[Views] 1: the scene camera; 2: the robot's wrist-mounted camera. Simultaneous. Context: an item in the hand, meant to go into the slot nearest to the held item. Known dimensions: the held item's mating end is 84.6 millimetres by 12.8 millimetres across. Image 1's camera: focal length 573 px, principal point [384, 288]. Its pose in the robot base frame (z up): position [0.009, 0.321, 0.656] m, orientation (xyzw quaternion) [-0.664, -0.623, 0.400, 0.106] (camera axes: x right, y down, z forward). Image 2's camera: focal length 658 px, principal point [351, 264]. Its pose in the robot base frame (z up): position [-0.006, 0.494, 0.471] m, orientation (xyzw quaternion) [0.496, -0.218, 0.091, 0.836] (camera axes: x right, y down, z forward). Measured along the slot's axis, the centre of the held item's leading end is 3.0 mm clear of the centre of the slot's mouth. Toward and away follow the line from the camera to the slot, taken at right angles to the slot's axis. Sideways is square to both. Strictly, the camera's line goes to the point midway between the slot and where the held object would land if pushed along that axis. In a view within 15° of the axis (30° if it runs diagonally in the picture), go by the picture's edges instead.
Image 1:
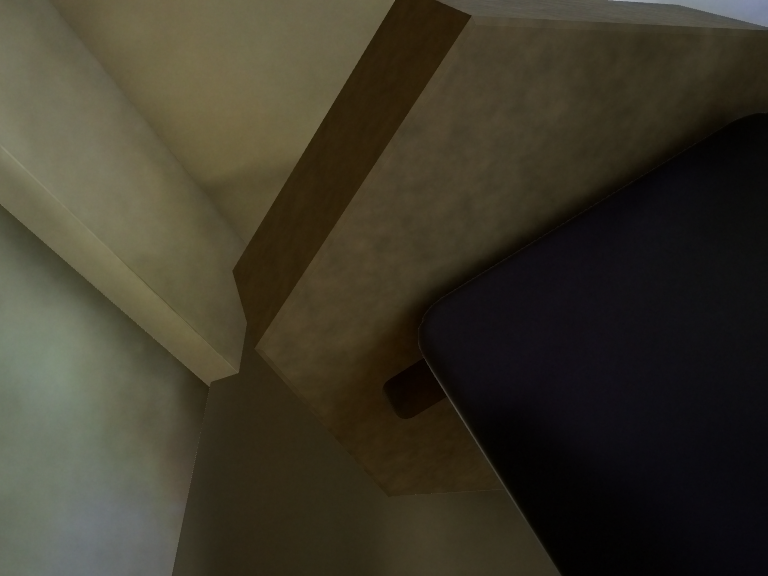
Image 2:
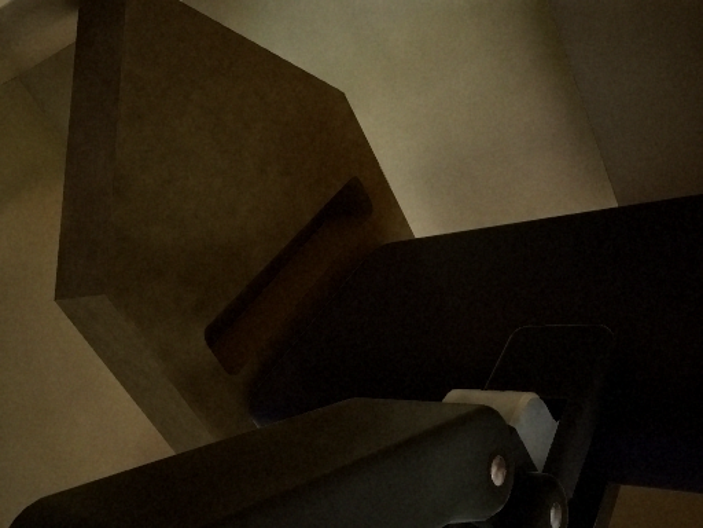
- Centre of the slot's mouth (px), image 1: [555, 303]
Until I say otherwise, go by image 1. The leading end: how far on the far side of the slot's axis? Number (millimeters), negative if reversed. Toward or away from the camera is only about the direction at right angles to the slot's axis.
-14.7
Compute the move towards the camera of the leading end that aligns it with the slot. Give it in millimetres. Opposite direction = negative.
-14.7
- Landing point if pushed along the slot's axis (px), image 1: [577, 219]
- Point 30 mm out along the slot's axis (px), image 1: [646, 394]
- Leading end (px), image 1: [585, 226]
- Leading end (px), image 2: [321, 330]
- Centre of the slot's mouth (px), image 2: [301, 264]
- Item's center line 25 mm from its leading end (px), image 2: [380, 327]
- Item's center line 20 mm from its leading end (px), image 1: [655, 280]
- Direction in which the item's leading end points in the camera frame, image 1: [-0.36, -0.56, 0.74]
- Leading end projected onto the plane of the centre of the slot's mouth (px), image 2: [314, 330]
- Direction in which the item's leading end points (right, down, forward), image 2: [-0.74, 0.10, 0.66]
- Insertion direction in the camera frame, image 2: [-0.75, 0.09, 0.65]
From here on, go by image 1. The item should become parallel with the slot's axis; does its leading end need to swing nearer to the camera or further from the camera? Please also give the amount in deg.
0.8° further
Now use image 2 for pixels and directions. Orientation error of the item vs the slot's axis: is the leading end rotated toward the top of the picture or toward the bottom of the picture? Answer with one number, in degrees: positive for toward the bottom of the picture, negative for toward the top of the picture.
+0.6
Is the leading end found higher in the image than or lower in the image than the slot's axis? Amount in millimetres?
21.7 mm lower
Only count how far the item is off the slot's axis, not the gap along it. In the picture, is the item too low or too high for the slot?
It's too low in the picture.
